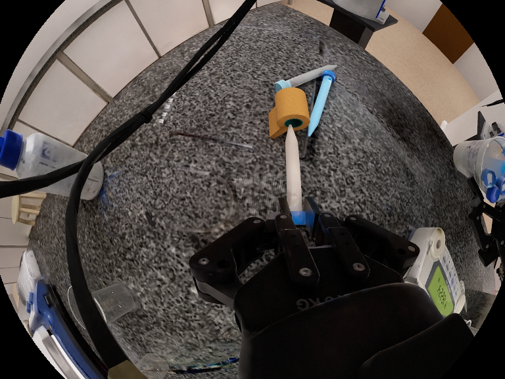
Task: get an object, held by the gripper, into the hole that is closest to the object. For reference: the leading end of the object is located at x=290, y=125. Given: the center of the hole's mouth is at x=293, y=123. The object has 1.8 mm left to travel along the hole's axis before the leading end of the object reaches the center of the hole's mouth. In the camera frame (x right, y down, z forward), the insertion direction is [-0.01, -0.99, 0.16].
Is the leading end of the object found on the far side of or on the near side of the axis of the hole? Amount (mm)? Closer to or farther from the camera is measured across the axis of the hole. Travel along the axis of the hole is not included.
Unclear from this view: probably between 8 mm to the near side and 2 mm to the far side. A closer look or another angle would help.
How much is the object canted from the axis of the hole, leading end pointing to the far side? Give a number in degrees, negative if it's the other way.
5.3
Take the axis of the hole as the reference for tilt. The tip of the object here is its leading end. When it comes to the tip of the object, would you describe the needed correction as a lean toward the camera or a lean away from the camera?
Toward
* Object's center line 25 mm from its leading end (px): x=291, y=144
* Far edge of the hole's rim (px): x=293, y=127
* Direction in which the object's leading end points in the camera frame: [0.02, -0.97, 0.25]
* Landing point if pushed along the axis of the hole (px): x=289, y=123
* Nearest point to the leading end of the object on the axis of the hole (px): x=293, y=124
